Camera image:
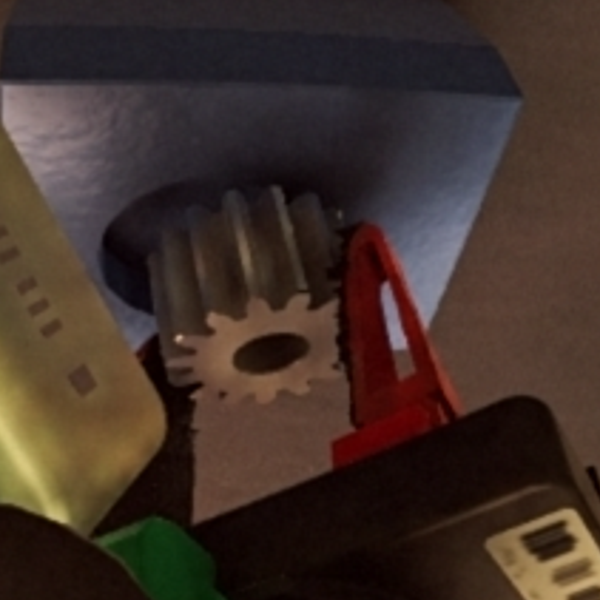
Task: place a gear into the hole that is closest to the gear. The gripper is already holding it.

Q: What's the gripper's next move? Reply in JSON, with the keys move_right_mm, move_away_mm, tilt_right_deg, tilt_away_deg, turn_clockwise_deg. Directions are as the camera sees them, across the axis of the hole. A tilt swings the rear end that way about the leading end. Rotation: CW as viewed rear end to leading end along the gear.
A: {"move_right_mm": -9.9, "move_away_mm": 3.2, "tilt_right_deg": -3, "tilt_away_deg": -7, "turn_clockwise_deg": 0}
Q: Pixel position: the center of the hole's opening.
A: (200, 255)
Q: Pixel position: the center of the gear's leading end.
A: (247, 251)
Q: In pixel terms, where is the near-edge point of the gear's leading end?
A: (240, 187)
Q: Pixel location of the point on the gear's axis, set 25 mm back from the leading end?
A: (271, 353)
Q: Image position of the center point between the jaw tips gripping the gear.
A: (272, 317)
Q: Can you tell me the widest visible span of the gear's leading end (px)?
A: 200 px
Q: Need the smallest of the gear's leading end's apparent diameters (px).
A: 117 px
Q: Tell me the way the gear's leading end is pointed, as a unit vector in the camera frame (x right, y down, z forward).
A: [-0.20, -0.84, 0.51]
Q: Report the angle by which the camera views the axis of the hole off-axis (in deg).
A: 47 deg
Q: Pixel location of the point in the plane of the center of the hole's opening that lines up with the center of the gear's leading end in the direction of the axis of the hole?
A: (245, 238)
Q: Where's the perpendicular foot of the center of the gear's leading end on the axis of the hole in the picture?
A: (202, 268)
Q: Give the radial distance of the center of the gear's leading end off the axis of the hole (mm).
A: 10.4 mm
